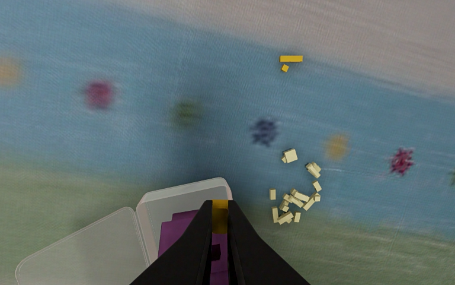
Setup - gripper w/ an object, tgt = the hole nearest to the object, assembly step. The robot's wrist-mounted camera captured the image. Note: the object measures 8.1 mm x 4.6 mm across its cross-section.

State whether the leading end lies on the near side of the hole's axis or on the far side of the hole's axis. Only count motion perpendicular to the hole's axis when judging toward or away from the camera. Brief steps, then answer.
Leading end at (219, 230), hole at (208, 253)
Gap along the axis ≈ 18.6 mm
Pushed straight in, it lands at (223, 257)
Its miss has a component of 7.2 px to the near side
Scale that way ≈ 1.75 px/mm
Offset = 7.2 / 1.75 = 4.1 mm
Final answer: near side
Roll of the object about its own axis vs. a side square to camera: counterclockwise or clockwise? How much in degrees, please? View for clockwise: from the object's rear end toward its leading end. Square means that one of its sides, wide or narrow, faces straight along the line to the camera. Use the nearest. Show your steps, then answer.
Across its leading end, its midline runs from (210, 230) to (228, 231)
Square to the camera, that would run from (210, 230) to (228, 230)
So it's rolled about 1° clockwise
Final answer: clockwise, 1°
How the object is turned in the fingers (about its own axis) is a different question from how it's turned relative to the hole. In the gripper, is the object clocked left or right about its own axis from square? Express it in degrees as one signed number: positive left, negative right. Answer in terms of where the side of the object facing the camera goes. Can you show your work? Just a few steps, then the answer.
Across its leading end, its midline runs from (210, 230) to (228, 231)
Square in the fingers, that would run from (210, 230) to (228, 230)
So it's rolled about 1° left
Final answer: 1
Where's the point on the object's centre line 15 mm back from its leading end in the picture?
(220, 205)
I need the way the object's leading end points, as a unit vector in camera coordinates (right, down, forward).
[-0.03, 0.88, 0.48]
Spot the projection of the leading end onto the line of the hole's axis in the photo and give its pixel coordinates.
(203, 226)
